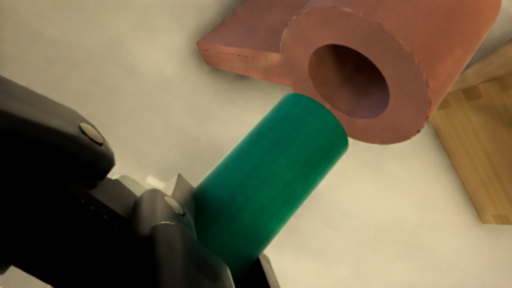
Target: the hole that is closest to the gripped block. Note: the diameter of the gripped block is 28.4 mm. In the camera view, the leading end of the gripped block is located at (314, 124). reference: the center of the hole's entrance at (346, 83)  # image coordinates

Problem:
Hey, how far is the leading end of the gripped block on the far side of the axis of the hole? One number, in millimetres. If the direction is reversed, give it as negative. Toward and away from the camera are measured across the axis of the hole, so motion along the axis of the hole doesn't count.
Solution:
5.1
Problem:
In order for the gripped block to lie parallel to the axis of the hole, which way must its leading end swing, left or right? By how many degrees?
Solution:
Left, 1.2 degrees
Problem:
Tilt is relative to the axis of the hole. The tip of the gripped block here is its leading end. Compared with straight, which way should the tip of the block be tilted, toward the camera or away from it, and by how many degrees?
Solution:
Away from the camera, 4.3°
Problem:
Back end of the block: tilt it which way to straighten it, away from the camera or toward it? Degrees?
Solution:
Toward the camera, 4.3°
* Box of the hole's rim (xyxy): [308, 44, 389, 119]
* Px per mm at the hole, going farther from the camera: 1.9
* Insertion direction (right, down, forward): [0.62, -0.67, 0.40]
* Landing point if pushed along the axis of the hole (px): (341, 92)
